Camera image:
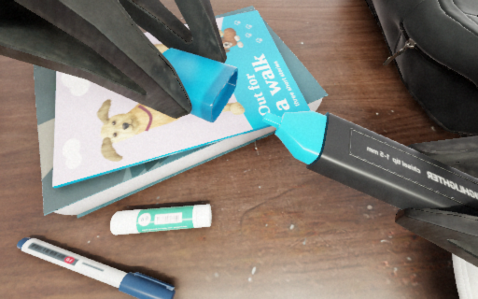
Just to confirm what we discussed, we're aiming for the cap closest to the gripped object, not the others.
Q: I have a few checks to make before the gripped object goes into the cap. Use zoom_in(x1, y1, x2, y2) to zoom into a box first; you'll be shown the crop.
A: zoom_in(160, 10, 340, 190)
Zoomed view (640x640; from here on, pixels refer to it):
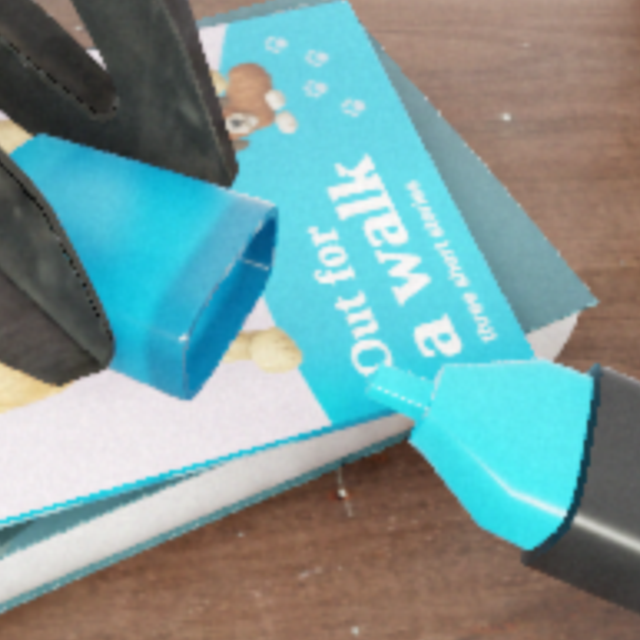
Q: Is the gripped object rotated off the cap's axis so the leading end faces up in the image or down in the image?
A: Up
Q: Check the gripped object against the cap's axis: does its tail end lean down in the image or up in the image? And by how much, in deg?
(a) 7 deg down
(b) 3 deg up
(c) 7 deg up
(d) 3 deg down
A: d
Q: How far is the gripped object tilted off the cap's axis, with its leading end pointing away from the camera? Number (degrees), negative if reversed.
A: -5
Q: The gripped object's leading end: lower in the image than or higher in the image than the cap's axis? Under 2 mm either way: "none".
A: Lower
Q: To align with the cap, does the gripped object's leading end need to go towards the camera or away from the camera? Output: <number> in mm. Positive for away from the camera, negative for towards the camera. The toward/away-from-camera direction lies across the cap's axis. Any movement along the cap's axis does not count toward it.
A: -3.6
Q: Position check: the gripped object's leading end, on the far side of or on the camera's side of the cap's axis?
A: Far side
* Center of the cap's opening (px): (234, 302)
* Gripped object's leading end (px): (366, 376)
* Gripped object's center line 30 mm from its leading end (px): (595, 476)
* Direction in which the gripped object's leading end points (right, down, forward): [-0.91, -0.41, 0.03]
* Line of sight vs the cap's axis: 73 deg
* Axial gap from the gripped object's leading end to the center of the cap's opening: 17.6 mm
